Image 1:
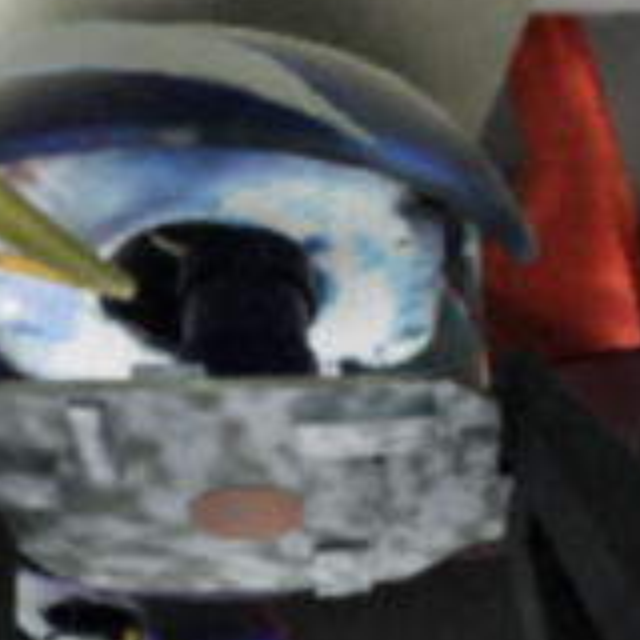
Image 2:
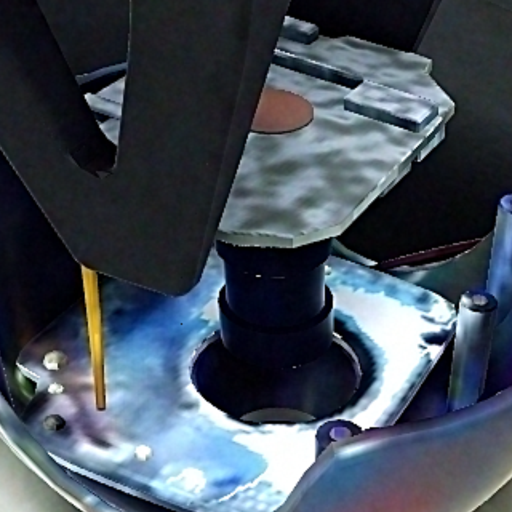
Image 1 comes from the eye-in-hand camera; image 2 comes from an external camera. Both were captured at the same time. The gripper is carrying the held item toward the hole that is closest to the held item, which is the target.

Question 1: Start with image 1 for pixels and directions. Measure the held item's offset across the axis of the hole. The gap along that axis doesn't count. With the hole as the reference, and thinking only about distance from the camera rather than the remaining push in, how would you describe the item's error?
Closer to the camera than the target
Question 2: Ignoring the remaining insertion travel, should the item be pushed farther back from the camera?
Yes.
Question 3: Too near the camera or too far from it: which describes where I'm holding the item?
Too near the camera.
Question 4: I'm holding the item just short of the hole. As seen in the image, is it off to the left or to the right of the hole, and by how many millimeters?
To the right, 5.8 mm
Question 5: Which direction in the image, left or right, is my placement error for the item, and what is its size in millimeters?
Right, 5.8 mm
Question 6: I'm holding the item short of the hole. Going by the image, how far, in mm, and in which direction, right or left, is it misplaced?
5.8 mm, right
